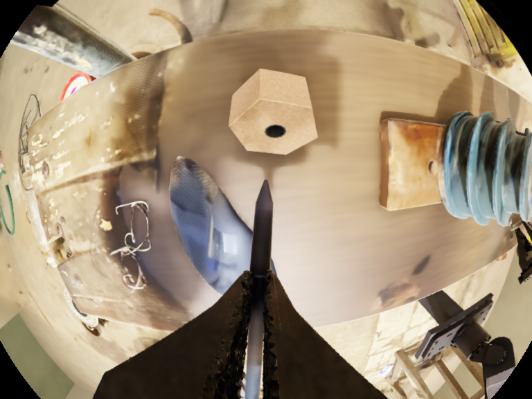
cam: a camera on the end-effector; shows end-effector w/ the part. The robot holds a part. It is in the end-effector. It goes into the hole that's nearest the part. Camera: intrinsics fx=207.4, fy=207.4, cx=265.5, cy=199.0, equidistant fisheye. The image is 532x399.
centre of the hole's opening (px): x=275, y=131
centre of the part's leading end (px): x=265, y=180
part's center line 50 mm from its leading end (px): x=259, y=279
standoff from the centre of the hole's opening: 3.25 cm
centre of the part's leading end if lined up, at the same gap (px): x=277, y=180

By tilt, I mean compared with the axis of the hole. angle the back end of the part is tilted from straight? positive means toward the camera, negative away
-3°

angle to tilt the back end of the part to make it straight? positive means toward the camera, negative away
+3°

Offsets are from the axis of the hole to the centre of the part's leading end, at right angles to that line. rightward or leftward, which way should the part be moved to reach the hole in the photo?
rightward

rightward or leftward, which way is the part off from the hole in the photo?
leftward
